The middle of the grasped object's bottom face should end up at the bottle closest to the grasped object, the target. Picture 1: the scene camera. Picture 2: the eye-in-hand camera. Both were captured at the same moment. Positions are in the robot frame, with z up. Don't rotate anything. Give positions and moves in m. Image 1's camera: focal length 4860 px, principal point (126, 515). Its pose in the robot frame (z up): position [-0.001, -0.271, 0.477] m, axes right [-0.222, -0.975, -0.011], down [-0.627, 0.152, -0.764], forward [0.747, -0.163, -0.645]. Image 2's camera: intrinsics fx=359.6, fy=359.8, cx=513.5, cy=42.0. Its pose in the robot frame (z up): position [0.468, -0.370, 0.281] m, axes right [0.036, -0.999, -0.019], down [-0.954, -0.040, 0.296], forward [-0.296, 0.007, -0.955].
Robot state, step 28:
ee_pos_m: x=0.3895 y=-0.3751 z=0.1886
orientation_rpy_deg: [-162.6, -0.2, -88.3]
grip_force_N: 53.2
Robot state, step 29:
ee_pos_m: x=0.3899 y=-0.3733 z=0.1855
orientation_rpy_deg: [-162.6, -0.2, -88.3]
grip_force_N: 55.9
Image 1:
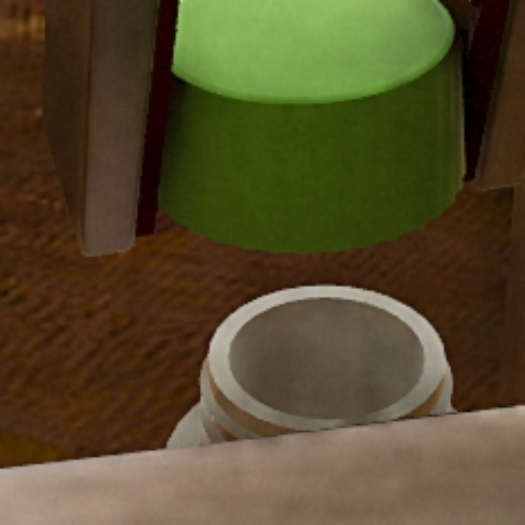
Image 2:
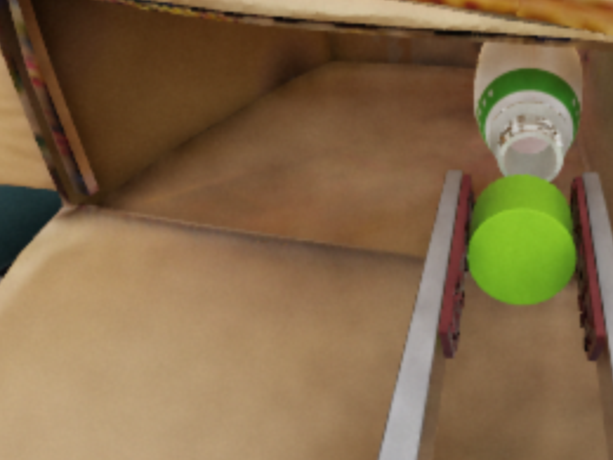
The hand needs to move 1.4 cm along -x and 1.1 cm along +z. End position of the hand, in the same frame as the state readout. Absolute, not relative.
x=0.3759 y=-0.3733 z=0.1965
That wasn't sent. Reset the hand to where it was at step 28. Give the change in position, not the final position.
x=-0.0004 y=-0.0018 z=0.0031
